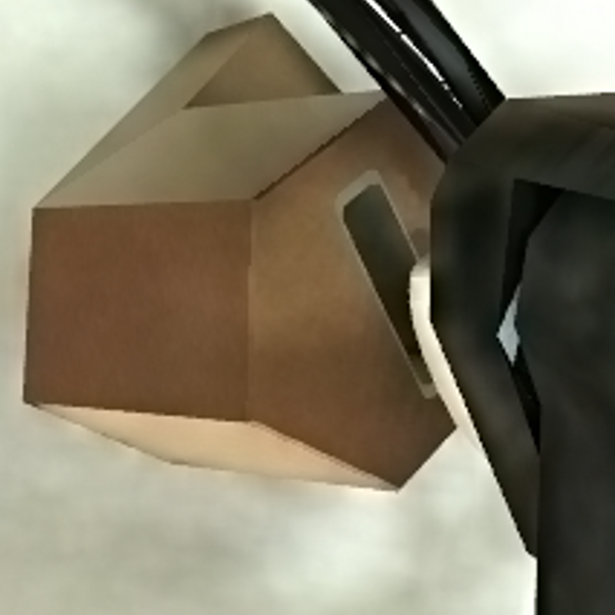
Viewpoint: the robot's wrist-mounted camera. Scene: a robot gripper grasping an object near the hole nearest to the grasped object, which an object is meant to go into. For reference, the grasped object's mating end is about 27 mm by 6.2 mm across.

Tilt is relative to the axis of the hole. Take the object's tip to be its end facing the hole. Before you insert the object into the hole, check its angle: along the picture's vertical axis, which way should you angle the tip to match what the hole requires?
Up

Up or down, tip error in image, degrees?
Down 6.0°

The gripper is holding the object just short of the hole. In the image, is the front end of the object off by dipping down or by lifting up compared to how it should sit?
down

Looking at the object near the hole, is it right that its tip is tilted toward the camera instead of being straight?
Yes

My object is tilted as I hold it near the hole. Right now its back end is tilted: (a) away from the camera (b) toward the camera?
a

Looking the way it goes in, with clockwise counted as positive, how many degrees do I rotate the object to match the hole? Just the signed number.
-4.2

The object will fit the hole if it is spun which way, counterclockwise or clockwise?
counterclockwise

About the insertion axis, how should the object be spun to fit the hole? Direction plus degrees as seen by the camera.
CCW 4.2°

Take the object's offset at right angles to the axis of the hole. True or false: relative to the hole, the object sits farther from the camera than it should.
False

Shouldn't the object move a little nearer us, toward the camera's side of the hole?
No

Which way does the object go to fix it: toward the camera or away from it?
Away from the camera, 3 mm.

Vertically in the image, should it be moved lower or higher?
Higher

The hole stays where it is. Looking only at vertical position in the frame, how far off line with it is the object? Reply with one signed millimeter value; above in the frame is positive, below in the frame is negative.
-8 mm
